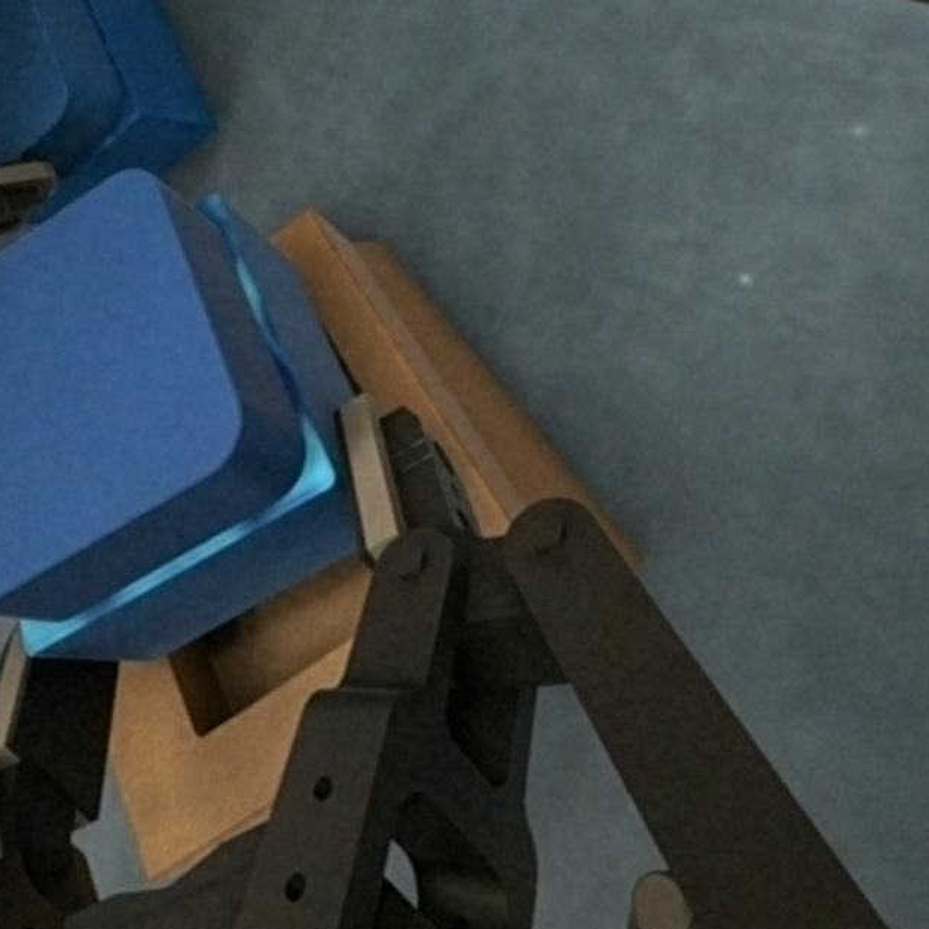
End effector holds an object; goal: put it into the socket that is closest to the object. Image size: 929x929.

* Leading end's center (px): (224, 447)
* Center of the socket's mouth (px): (255, 501)
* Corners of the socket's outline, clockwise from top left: (93, 453), (304, 294), (465, 563), (197, 741)
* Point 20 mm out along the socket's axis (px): (207, 490)
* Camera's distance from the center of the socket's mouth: 20.4 cm
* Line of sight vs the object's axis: 32°
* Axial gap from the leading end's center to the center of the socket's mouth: 7.0 mm
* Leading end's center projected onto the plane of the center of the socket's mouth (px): (239, 452)

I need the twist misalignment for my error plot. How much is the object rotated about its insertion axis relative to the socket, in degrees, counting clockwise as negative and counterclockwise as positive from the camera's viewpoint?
-5°

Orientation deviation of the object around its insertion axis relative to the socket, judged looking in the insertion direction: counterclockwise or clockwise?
clockwise

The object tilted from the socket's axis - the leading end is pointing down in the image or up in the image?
Down

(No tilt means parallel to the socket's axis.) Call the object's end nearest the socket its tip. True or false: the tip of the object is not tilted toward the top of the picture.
True

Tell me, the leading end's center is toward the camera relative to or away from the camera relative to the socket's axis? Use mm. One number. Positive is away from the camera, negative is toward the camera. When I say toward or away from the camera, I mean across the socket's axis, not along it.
+6.5

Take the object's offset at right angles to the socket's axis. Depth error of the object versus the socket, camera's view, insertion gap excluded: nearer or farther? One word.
farther
